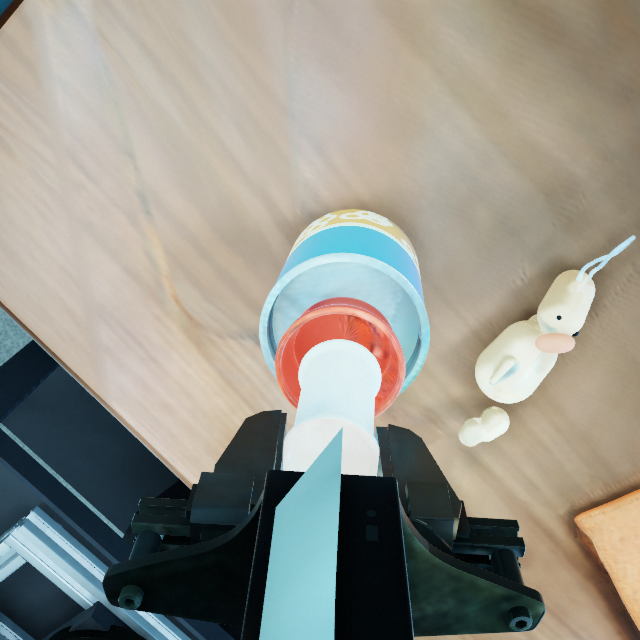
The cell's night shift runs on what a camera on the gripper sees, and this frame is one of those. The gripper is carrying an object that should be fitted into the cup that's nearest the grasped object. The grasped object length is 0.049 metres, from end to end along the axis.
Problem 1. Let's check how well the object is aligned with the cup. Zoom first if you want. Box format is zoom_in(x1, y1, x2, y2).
zoom_in(210, 260, 420, 470)
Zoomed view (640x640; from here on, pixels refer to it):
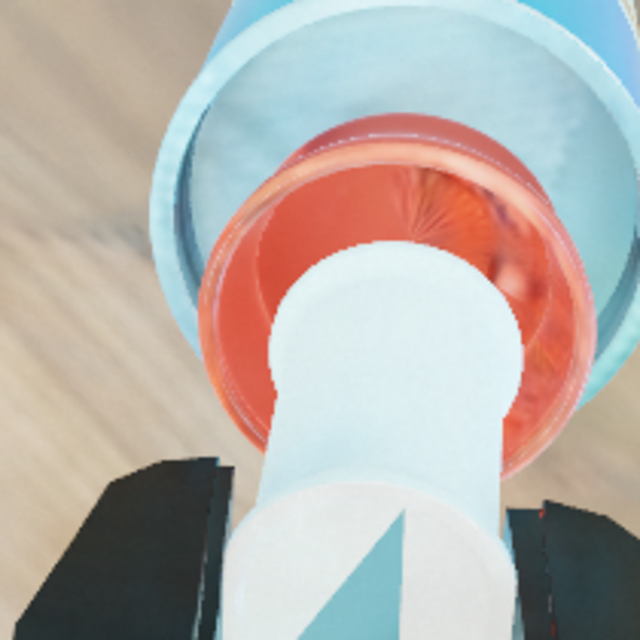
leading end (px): (396, 351)
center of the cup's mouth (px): (394, 334)
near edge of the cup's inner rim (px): (418, 166)
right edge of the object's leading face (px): (520, 368)
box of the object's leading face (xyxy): [271, 239, 522, 457]
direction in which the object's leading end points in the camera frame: [0.08, -0.43, 0.90]
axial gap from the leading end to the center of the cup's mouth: 5 mm
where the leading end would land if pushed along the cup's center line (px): (398, 332)
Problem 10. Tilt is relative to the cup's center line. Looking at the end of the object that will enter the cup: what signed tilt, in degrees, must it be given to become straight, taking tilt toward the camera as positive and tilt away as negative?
-4°
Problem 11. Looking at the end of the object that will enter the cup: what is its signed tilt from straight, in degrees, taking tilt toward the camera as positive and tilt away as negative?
4°
